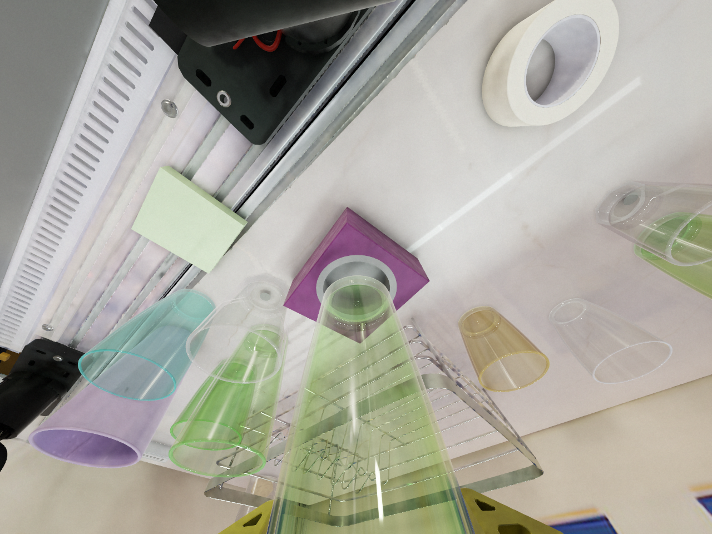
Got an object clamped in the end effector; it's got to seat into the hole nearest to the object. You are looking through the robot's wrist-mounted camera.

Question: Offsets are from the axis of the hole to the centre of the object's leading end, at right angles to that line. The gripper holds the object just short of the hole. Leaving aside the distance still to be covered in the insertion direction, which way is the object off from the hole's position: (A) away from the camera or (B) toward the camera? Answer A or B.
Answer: B
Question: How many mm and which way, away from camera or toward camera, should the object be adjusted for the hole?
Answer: 6.1 mm away from the camera.
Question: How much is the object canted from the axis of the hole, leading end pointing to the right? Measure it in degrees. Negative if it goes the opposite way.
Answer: 0
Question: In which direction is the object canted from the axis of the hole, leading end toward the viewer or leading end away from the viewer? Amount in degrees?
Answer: 5 deg toward
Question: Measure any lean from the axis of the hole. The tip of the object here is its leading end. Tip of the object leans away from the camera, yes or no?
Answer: No
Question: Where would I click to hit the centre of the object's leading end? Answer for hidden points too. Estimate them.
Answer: (356, 300)
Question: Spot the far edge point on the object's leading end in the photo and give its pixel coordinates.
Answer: (357, 322)
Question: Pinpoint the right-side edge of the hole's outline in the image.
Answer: (389, 288)
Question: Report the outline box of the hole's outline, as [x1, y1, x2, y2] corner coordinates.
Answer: [323, 261, 389, 315]
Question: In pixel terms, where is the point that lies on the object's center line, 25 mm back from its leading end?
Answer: (357, 322)
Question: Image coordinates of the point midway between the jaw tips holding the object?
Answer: (367, 496)
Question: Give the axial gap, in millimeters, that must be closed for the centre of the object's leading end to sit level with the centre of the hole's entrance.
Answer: 23.1 mm
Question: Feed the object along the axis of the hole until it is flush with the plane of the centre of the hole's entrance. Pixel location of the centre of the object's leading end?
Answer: (355, 285)
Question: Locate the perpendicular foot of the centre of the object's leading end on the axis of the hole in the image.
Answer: (357, 305)
